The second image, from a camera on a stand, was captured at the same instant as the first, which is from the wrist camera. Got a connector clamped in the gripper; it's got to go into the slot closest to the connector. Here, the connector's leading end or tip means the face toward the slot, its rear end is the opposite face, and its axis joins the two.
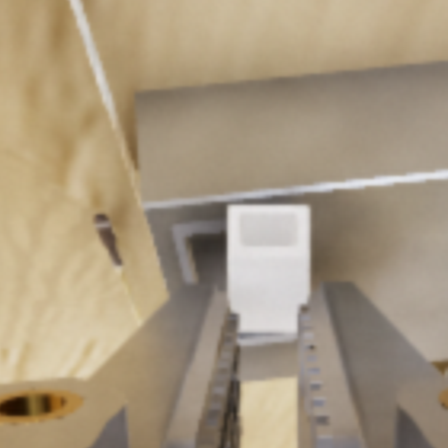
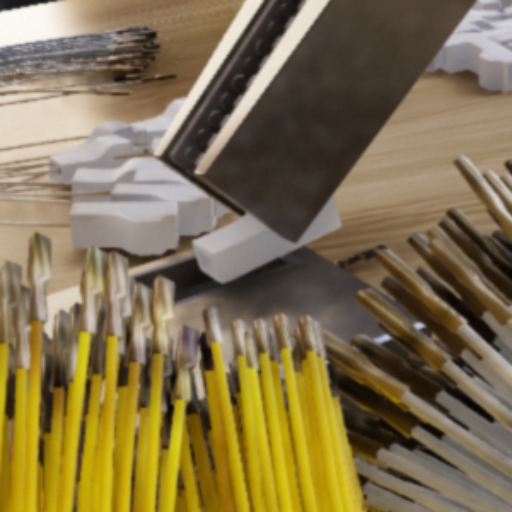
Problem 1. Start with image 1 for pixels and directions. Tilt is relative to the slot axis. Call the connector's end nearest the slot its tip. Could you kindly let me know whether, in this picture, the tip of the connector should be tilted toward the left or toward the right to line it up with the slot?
The tip should be tilted toward the left.
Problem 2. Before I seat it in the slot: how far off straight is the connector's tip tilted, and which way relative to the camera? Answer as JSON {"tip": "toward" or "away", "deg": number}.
{"tip": "toward", "deg": 8.3}
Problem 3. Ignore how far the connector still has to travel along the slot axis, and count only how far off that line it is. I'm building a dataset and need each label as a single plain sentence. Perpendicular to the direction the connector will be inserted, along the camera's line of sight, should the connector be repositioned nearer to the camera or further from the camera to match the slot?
It should be repositioned further from the camera.
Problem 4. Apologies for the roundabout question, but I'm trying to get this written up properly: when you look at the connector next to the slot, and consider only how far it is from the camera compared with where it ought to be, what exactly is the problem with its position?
It's too close to the camera
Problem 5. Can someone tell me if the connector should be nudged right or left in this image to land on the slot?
It should be nudged left.
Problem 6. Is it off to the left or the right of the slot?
right
